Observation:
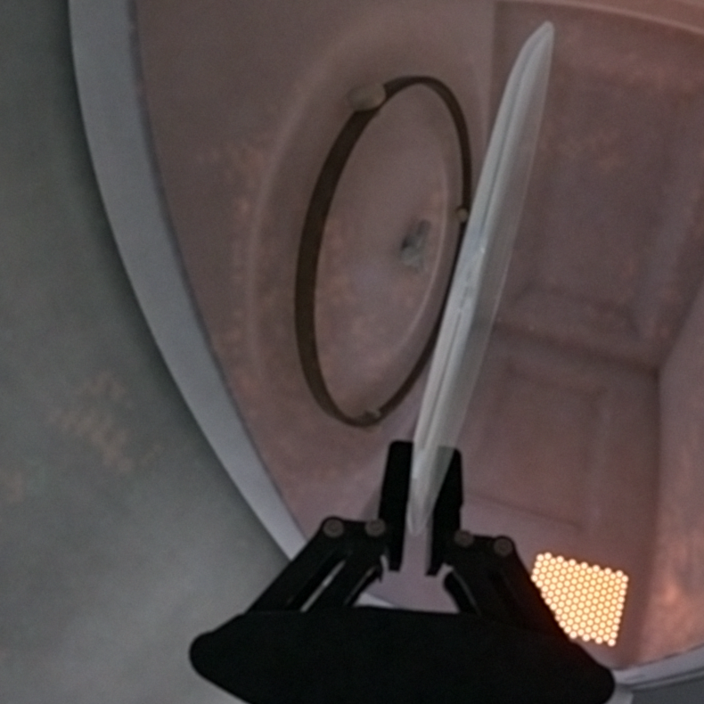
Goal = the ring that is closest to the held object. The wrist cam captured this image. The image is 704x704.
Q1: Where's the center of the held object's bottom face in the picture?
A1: [465, 274]
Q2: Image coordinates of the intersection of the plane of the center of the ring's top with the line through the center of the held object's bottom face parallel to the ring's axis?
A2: [417, 263]
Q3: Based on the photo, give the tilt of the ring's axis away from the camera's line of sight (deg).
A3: 69.1°
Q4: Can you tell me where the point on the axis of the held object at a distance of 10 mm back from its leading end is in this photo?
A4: [485, 279]
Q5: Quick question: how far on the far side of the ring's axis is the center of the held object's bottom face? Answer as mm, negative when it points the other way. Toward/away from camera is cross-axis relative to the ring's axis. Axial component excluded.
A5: 0.3
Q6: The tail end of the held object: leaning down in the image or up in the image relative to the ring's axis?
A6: Down
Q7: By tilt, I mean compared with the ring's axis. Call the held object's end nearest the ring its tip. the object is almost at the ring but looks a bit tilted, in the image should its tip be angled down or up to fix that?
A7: its tip should be angled down.
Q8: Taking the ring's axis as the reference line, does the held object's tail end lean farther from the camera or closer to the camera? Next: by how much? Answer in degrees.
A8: Farther, 12.4°
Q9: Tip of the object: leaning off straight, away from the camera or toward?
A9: Toward
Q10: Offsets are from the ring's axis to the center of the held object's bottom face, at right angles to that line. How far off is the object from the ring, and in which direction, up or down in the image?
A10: 3.0 mm down
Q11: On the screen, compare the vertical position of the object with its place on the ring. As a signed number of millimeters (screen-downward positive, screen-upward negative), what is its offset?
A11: +3.0 mm
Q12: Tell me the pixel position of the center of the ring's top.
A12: [418, 257]
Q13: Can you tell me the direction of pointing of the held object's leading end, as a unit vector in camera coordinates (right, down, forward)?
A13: [-0.96, -0.26, 0.08]
